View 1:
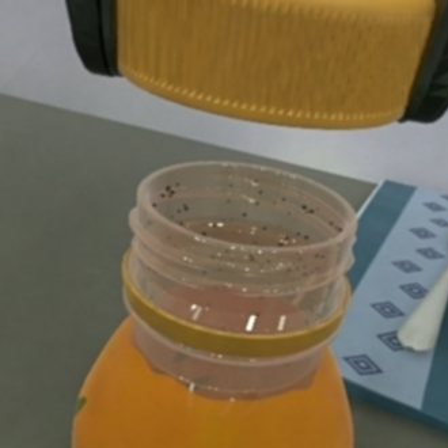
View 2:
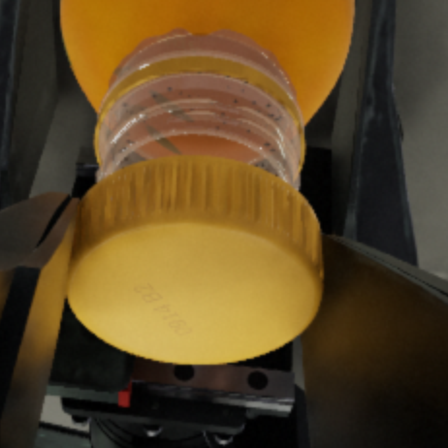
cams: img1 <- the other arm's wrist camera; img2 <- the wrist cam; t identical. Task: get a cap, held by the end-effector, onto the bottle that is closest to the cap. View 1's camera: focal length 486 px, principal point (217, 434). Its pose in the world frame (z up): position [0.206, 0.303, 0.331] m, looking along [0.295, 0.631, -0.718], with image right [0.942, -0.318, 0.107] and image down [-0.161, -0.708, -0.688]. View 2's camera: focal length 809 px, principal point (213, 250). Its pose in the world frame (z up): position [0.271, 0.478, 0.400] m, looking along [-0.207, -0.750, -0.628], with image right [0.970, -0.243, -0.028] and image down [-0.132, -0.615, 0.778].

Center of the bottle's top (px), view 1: (248, 199)
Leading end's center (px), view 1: (262, 83)
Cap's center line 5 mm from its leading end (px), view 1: (269, 39)
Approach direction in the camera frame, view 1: [-0.11, 0.69, 0.72]
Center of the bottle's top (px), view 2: (196, 199)
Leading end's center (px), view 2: (195, 242)
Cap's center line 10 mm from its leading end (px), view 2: (193, 292)
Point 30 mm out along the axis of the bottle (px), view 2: (189, 342)
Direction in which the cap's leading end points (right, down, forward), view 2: [0.02, -0.79, 0.62]
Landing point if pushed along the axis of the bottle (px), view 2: (199, 179)
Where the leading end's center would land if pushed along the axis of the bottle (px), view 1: (247, 187)

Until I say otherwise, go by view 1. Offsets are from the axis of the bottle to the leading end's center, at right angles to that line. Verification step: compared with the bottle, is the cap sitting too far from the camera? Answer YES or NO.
YES

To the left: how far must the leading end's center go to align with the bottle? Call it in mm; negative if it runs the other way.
-0.4

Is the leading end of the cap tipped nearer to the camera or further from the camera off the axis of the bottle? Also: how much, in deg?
Further, 0.8°

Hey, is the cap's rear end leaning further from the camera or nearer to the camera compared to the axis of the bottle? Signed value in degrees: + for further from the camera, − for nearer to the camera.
-0.8

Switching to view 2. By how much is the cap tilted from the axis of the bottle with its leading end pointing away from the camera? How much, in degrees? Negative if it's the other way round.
-0.9

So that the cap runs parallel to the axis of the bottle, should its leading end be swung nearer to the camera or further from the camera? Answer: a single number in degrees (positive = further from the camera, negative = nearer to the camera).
0.9

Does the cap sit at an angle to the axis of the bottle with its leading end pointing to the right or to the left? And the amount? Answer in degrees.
Left, 0.5°
